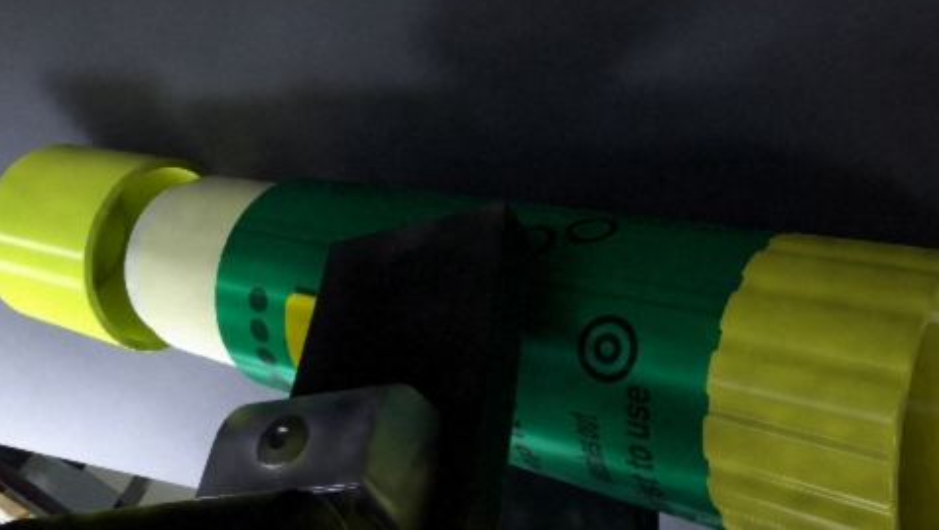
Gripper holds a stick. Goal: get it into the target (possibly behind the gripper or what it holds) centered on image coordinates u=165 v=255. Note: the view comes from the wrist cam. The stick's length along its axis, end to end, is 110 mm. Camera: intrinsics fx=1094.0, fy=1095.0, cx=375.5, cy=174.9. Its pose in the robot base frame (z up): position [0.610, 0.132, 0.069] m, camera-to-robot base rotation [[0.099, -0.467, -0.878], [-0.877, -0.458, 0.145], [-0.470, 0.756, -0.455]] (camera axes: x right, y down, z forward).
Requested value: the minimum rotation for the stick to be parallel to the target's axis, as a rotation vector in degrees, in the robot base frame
[1, 1, -4]
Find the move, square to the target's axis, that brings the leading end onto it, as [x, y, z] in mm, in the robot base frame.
[1.2, 0.8, 1.0]
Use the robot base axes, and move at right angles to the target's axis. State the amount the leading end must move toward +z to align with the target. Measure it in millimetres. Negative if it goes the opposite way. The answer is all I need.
1.0
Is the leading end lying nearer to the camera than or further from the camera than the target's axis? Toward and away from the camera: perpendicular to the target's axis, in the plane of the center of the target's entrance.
further
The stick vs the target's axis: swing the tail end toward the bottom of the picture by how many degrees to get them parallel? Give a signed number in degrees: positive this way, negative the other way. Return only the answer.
0
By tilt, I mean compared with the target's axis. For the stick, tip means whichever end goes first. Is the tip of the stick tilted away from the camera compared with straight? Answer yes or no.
yes
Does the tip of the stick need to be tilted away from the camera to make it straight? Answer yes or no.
no
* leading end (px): [189, 259]
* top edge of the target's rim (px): [186, 169]
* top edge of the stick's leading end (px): [208, 182]
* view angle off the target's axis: 41°
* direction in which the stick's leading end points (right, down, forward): [-0.73, -0.08, 0.68]
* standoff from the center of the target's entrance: 3.9 mm
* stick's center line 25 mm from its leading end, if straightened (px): [307, 286]
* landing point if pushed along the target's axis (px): [173, 255]
